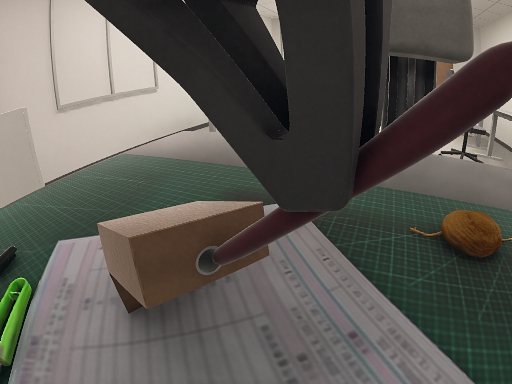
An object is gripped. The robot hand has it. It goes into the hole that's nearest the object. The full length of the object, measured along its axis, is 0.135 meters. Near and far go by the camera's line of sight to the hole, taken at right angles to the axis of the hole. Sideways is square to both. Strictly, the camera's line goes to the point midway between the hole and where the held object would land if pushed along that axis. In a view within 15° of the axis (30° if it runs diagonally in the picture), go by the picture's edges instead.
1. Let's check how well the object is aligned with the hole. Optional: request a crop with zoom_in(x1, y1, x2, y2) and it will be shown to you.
zoom_in(180, 200, 290, 310)
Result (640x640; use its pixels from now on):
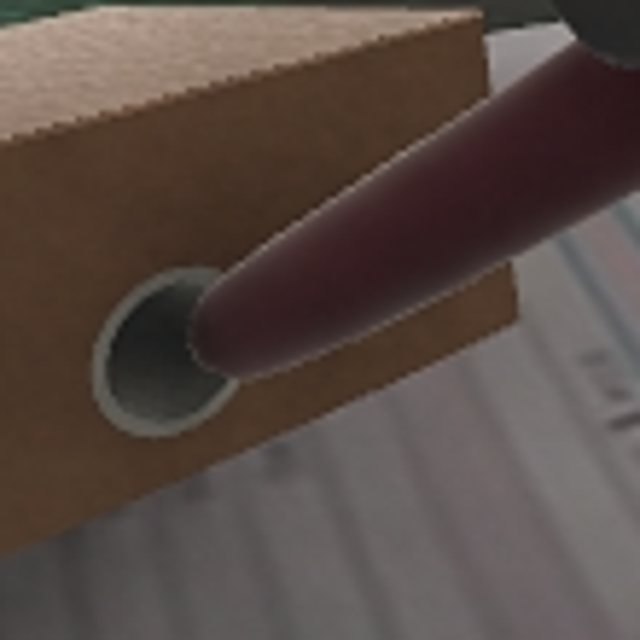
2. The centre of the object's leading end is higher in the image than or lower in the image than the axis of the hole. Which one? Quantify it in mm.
1.8 mm higher
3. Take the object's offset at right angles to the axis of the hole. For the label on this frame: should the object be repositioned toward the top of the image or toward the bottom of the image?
Bottom
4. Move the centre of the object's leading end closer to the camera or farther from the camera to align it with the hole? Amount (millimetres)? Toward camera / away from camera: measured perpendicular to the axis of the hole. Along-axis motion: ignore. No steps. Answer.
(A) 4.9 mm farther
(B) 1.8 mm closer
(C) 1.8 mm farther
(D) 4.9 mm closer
B
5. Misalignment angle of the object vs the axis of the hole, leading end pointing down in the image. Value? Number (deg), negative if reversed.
19
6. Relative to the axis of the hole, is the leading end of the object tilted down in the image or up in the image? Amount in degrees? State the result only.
19° down
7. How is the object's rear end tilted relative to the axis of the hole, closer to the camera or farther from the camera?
closer
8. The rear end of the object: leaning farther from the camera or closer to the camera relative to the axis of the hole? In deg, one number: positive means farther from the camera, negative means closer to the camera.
-19
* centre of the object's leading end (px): (228, 337)
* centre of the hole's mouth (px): (176, 352)
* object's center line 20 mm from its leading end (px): (383, 247)
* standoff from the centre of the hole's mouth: 2.3 mm
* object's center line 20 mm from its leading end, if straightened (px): (460, 398)
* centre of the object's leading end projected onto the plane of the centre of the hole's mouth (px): (206, 330)
